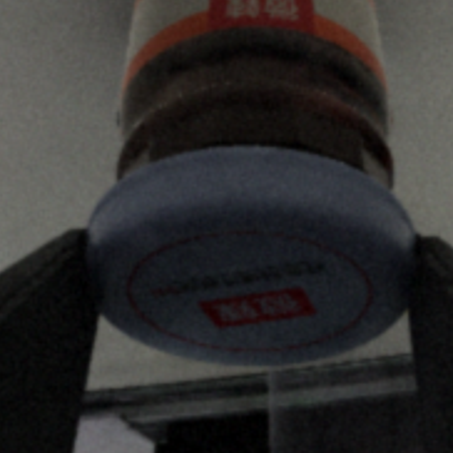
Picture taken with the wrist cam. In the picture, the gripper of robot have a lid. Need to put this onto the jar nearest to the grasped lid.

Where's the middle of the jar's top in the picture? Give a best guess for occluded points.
(254, 228)
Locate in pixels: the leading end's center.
(250, 249)
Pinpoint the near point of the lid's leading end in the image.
(250, 144)
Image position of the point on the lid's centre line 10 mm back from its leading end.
(249, 295)
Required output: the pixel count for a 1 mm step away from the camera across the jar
2.8
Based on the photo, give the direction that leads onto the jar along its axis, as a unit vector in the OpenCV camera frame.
[0.01, -0.80, 0.60]
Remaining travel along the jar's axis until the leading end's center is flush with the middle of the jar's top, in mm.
9.1 mm
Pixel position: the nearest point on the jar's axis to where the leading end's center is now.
(254, 265)
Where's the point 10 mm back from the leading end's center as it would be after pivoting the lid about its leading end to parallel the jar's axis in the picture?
(250, 295)
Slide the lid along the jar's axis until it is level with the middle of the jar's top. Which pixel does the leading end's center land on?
(250, 211)
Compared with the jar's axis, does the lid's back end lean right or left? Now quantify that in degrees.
0.9° left
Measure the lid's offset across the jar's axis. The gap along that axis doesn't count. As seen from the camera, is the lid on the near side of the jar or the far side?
near
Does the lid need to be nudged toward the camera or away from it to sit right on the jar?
Away from it
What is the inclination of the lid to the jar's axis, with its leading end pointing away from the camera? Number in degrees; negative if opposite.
-0.5
